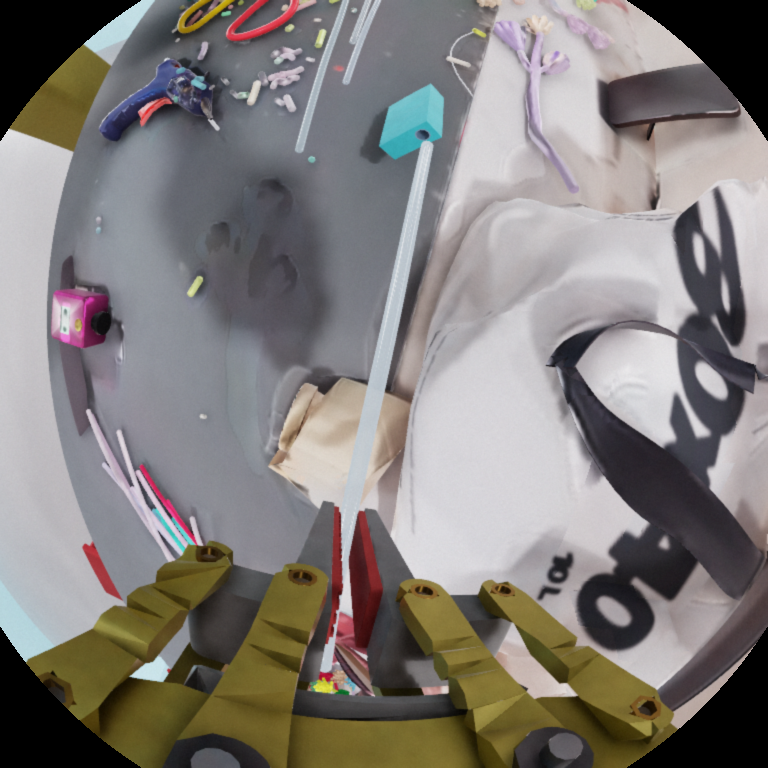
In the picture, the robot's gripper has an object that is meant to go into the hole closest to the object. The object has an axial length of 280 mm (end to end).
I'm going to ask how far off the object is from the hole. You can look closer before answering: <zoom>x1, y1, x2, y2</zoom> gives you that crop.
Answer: <zoom>380, 100, 480, 200</zoom>
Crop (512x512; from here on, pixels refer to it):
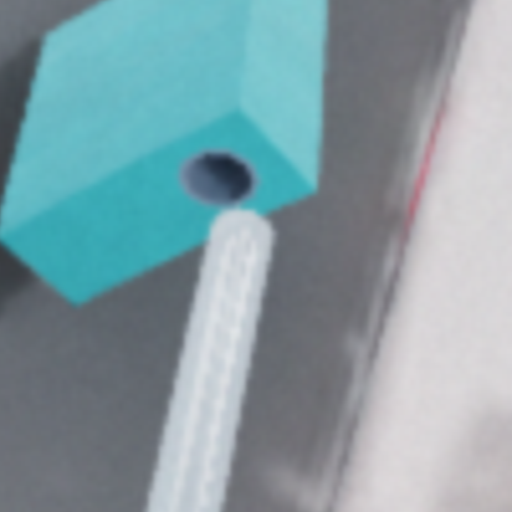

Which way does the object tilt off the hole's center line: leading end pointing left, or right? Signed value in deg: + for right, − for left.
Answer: 3.3

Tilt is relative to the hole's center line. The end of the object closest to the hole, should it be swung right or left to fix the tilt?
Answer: It should be swung left.

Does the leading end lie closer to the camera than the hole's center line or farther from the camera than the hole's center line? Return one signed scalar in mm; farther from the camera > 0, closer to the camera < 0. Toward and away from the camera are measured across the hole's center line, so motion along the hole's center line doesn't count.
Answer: -4.8

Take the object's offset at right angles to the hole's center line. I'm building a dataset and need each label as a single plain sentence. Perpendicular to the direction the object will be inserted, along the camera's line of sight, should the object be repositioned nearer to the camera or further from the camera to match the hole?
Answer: It should be repositioned further from the camera.

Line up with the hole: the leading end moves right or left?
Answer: Left

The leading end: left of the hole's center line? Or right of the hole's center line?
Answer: Right
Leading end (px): x=244, y=221
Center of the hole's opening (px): x=218, y=178
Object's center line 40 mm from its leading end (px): x=196, y=452
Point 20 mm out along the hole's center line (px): x=206, y=276
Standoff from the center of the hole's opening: 14.3 mm
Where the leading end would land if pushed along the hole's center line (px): x=251, y=153
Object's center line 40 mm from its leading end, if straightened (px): x=219, y=458
